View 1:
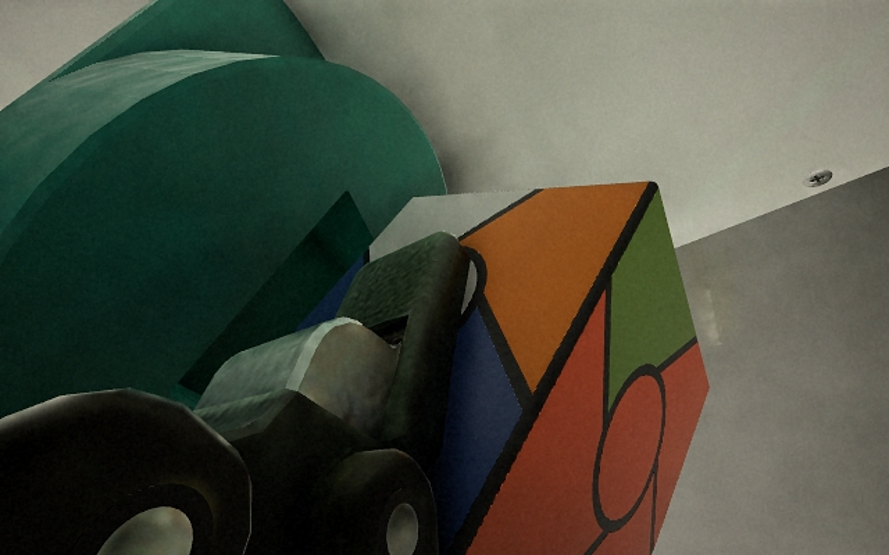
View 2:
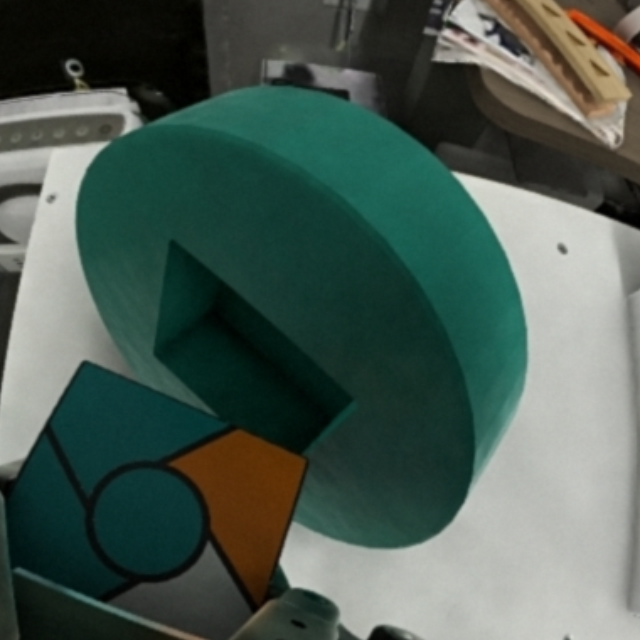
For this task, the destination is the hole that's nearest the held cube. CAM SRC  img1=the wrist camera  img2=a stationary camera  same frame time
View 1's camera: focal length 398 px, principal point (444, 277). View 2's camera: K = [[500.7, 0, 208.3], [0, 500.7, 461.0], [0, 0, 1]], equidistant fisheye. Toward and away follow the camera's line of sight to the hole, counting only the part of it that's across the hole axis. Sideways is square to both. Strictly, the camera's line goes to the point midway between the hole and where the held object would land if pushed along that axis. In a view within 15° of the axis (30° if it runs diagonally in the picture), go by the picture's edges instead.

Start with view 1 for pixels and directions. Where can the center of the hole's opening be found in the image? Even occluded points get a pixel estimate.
(327, 338)
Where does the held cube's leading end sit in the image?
(408, 353)
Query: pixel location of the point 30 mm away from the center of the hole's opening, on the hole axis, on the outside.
(410, 378)
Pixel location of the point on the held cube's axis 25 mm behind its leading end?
(478, 382)
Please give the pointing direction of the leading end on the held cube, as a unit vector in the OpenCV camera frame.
[-0.67, -0.11, 0.74]
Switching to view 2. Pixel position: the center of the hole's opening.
(234, 373)
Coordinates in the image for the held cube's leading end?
(177, 453)
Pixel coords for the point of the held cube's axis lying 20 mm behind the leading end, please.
(149, 517)
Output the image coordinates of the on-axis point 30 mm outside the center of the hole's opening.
(160, 439)
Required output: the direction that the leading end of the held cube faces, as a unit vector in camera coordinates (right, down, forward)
[0.34, -0.84, 0.42]
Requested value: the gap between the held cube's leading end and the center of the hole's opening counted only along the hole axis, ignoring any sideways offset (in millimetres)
28.2
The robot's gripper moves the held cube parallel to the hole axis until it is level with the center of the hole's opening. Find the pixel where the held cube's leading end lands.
(244, 391)
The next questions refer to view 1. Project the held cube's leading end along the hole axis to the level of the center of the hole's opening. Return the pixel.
(328, 318)
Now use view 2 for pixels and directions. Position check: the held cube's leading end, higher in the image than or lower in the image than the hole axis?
Lower
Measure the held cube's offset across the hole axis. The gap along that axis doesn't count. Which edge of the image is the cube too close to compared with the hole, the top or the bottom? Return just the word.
bottom
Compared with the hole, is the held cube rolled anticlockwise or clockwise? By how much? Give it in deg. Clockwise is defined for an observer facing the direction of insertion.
1° clockwise
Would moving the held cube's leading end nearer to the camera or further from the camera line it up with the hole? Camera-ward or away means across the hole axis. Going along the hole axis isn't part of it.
Nearer
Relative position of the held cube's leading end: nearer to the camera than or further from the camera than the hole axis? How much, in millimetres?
3.2 mm further
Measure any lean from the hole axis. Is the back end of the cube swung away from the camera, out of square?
No
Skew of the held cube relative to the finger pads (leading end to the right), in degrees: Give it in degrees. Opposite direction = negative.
2
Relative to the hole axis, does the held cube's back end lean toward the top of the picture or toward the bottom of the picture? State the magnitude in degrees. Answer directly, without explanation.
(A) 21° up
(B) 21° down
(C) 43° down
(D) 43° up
B
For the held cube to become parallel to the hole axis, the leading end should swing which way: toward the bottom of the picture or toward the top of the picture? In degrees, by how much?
21° down
